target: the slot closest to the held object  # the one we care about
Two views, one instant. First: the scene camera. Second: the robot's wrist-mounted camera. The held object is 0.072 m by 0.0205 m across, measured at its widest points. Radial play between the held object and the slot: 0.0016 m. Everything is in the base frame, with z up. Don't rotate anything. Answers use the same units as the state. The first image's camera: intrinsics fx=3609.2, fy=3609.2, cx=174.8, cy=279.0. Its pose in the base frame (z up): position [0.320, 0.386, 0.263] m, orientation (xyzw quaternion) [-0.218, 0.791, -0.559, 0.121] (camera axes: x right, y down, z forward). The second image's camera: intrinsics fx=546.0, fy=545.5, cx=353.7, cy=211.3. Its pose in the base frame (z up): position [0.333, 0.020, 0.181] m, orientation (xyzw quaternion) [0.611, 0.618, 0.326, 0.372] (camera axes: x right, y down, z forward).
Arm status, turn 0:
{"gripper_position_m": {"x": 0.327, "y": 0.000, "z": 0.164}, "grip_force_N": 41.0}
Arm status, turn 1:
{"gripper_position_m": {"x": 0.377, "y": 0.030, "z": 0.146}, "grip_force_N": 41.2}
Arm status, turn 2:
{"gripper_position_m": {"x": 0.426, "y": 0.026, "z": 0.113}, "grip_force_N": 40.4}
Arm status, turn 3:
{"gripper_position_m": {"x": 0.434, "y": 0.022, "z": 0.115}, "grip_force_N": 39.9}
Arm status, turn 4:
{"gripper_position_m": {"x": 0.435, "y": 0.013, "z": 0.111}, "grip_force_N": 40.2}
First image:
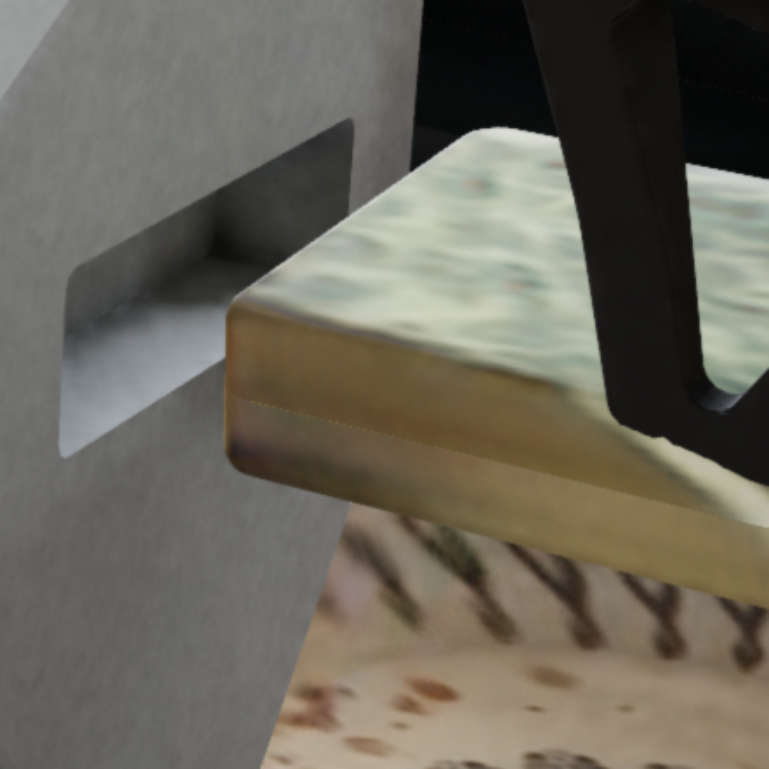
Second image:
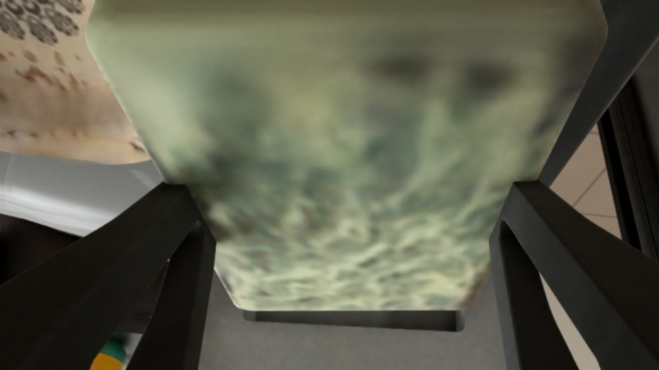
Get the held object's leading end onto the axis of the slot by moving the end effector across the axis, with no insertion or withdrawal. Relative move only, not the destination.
{"x": 0.000, "y": -0.001, "z": -0.004}
